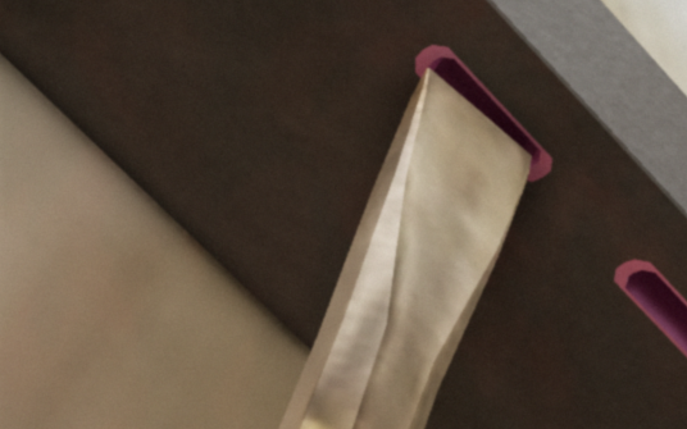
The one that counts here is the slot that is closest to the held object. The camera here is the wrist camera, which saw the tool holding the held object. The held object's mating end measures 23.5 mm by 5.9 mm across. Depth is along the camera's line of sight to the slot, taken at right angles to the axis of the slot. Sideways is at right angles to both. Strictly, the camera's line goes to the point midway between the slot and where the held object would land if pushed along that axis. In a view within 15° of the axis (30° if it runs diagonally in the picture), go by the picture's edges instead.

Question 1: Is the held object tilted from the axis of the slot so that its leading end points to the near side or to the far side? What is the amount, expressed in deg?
Near side, 3°
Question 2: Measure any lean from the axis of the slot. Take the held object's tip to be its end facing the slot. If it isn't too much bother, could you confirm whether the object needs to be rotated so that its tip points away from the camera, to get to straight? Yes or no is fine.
Yes
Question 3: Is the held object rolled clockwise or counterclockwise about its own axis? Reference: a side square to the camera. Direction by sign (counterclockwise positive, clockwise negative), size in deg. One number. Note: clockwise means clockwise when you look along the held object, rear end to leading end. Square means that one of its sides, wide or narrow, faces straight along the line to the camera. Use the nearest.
-25
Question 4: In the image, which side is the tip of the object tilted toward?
Left
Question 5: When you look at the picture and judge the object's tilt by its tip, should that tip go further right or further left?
The tip should go further right.
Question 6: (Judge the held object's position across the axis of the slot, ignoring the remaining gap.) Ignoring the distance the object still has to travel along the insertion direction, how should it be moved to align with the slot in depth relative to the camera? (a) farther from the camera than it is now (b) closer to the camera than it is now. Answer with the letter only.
a
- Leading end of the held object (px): [480, 113]
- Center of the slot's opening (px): [483, 114]
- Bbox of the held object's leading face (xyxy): [425, 67, 532, 158]
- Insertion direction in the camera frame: [0.34, -0.54, 0.77]
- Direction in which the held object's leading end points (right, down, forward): [0.25, -0.64, 0.73]
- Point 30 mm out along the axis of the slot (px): [413, 221]
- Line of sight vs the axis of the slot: 39°
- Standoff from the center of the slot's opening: 3.8 mm
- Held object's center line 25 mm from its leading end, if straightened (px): [421, 202]
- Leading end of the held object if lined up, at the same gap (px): [475, 126]
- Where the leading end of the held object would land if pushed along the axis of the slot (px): [487, 101]
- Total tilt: 8°
